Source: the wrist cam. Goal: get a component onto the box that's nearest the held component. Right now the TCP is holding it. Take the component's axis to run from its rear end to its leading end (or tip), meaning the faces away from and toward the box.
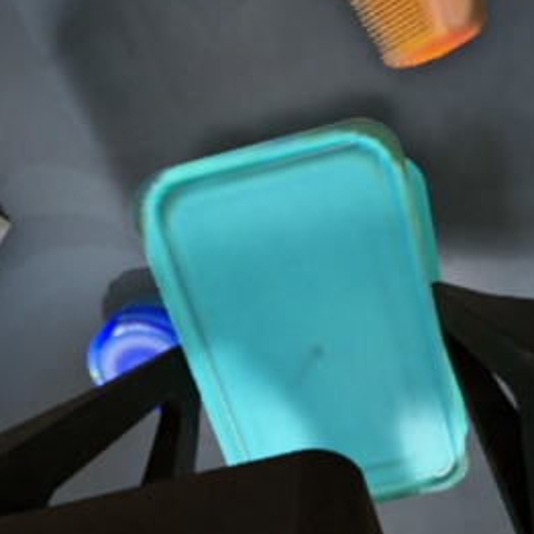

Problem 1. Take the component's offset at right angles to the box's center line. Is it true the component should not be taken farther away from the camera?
No
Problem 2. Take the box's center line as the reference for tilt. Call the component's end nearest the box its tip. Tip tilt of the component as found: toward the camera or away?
As found, the tip is tilted 7.0° away from the camera.
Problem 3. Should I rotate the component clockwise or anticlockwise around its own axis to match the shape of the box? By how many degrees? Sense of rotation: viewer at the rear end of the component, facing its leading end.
clockwise, 1.1°
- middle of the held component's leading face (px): x=315, y=339
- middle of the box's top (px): x=341, y=343
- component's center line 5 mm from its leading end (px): x=314, y=347
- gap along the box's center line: 14.1 mm
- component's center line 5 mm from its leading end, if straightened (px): x=315, y=349
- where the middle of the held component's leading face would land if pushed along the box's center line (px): x=316, y=315
